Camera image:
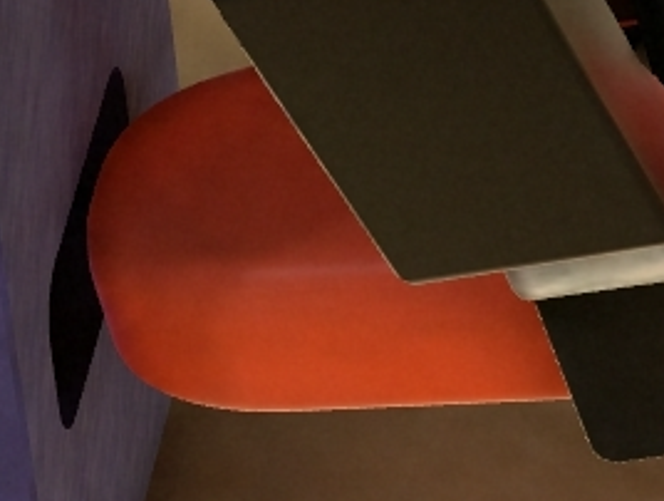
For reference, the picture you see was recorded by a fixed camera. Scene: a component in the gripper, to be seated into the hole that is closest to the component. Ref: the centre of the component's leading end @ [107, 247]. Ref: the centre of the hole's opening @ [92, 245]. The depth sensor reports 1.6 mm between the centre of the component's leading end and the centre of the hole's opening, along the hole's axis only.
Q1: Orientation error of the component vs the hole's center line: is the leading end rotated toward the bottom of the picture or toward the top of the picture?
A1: Down
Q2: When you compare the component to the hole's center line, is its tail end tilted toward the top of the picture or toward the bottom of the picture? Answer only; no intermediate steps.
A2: Up
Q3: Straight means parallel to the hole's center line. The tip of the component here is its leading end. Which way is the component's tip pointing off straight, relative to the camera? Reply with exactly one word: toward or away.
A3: away
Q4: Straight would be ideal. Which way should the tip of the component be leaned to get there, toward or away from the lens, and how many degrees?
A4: Toward the lens, 5°
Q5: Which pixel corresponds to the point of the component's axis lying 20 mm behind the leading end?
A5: [296, 232]
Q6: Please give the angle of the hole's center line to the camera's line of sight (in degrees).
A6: 78 degrees
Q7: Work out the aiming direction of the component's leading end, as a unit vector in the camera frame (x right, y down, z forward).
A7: [-0.95, 0.07, 0.31]
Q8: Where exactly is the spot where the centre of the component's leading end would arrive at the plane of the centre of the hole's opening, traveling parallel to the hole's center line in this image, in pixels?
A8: [92, 246]
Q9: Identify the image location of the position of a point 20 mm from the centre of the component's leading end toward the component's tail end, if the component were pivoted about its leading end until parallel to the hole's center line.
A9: [300, 254]
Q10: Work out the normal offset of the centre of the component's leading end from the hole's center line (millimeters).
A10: 0.3 mm
